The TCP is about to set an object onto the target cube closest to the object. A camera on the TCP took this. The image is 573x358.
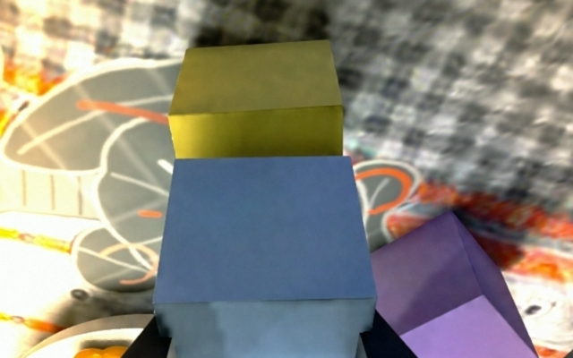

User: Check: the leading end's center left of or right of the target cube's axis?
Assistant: right
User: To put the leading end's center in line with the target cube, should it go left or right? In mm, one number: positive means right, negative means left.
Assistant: -1
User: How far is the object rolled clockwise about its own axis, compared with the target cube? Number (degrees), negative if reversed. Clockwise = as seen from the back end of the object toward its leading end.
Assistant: +4
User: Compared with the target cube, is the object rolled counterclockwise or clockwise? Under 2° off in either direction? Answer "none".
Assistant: clockwise
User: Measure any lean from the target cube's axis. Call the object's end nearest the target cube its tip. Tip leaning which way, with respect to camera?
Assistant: Toward the camera.
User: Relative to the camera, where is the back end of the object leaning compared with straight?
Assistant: Away from the camera
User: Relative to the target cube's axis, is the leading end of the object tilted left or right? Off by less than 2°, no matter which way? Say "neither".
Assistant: neither
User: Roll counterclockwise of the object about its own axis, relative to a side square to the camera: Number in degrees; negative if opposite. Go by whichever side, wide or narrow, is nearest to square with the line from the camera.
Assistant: 0
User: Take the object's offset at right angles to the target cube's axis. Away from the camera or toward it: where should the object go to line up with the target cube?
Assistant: Toward it
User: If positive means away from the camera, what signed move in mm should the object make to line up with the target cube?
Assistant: -9 mm
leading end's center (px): (264, 219)
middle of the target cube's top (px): (262, 179)
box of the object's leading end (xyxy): [174, 154, 351, 273]
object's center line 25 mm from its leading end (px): (265, 272)
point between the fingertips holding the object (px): (269, 269)
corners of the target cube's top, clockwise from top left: (166, 114), (344, 103), (344, 235), (192, 244)
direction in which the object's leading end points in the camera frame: [-0.04, -0.67, 0.74]
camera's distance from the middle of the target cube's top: 22.5 cm
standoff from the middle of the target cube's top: 12 mm
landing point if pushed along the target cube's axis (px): (264, 199)
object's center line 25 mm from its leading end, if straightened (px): (263, 267)
